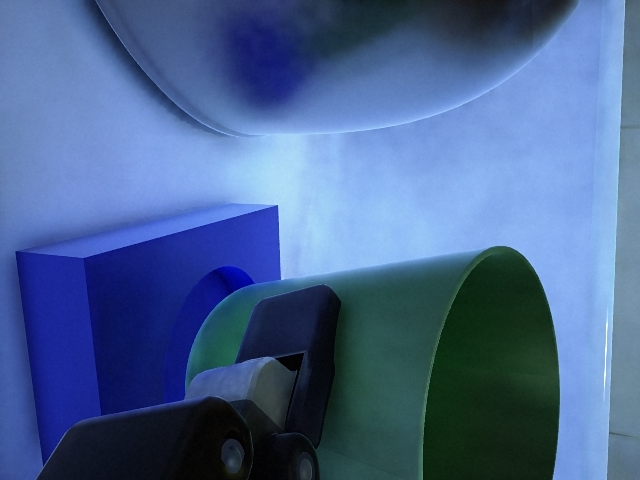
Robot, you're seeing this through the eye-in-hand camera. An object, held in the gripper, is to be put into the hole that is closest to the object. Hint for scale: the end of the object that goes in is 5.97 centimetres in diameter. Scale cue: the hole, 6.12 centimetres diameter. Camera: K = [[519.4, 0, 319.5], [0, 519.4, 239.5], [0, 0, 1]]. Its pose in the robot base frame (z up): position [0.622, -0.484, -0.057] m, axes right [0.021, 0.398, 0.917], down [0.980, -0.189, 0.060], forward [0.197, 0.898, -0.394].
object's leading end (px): (255, 369)
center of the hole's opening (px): (221, 352)
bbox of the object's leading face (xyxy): [182, 284, 312, 459]
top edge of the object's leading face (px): (272, 286)
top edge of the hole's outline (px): (239, 268)
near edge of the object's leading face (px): (185, 357)
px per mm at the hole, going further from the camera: 1.5
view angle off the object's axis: 43.2 degrees
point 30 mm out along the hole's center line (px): (298, 365)
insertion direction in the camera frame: [-0.92, -0.06, 0.39]
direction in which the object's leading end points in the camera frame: [-0.75, 0.03, 0.66]
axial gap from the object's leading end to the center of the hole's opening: 16.9 mm
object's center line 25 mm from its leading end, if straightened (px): (325, 382)
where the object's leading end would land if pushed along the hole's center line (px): (212, 361)
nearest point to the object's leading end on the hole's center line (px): (263, 359)
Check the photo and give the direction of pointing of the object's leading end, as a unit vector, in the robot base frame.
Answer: [0.14, 0.28, -0.95]
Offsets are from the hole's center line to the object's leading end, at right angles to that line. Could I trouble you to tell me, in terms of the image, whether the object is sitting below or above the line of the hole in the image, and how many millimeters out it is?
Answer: Below, 3.6 mm
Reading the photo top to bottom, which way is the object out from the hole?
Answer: Toward the bottom
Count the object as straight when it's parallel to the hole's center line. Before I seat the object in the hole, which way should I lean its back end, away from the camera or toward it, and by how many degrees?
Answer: Away from the camera, by 18.5 degrees.
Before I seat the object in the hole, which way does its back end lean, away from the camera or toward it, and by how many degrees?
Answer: Toward the camera, by 18.5 degrees.
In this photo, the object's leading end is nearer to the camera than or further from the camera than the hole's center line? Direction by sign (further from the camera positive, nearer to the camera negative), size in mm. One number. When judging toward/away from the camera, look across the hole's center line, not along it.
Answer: -4.4
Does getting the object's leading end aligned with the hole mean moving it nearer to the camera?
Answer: no
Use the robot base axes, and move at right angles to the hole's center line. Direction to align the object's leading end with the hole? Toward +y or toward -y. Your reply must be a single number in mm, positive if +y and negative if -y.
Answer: 5.5
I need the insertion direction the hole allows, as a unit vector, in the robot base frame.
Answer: [0.00, 0.00, -1.00]
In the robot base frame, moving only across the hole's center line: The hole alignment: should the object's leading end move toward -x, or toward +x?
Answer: -x
